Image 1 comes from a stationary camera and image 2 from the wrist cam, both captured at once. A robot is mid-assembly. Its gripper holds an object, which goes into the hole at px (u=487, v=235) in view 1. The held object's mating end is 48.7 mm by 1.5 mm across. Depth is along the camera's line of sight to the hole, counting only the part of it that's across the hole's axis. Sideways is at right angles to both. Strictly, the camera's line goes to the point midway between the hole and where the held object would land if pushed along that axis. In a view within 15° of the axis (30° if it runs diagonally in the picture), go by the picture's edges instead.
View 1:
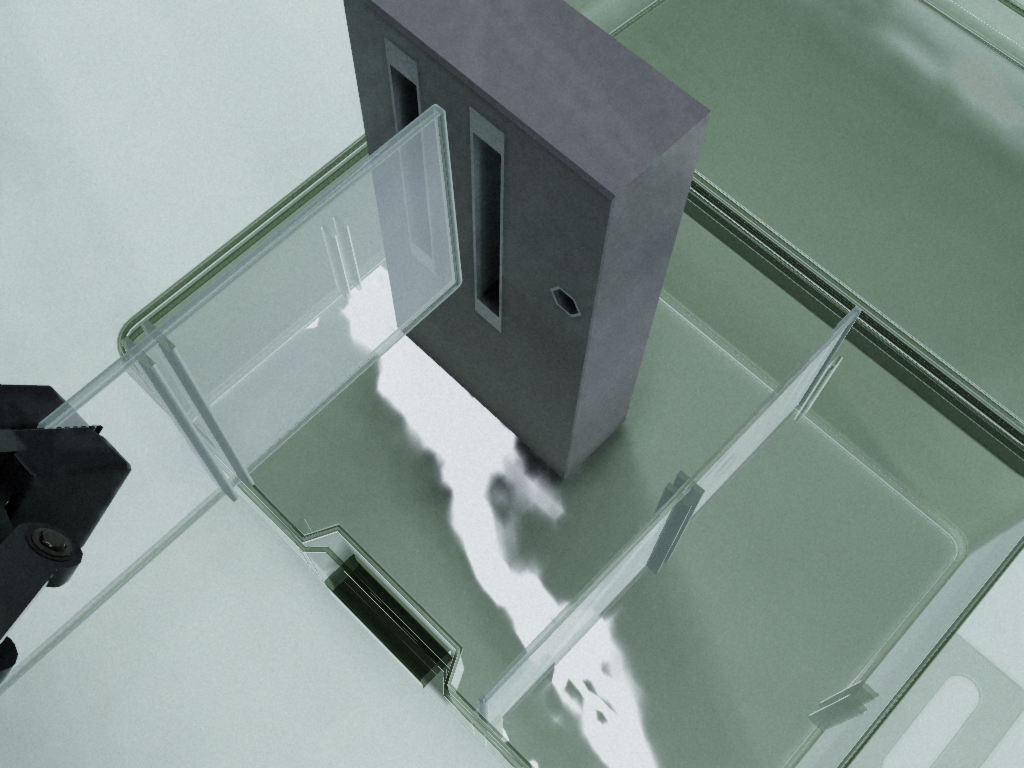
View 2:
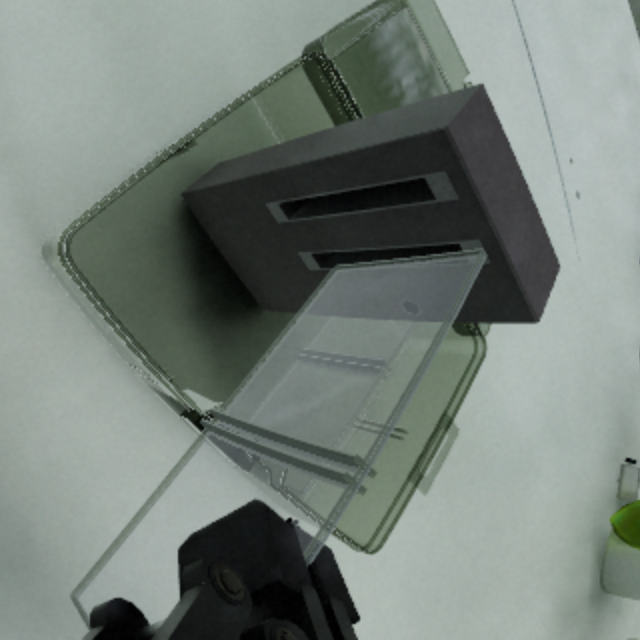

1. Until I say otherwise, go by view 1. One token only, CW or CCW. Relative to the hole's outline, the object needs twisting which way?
CW
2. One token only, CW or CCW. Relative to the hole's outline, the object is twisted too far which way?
CCW
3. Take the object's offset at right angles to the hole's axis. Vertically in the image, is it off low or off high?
High
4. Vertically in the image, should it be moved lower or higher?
Lower
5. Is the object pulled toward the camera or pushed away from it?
pulled
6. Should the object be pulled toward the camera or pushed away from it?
pushed
